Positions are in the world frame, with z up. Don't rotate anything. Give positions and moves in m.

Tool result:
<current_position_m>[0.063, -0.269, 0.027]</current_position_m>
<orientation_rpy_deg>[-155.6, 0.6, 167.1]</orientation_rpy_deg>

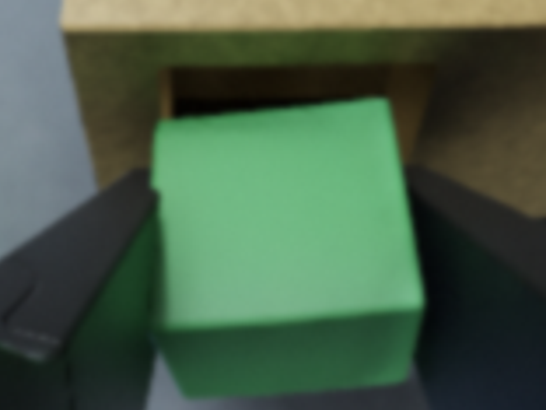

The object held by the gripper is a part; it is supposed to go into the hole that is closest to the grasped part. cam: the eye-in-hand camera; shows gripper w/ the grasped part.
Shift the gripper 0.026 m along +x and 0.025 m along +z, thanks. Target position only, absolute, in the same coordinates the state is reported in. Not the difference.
[0.089, -0.269, 0.052]
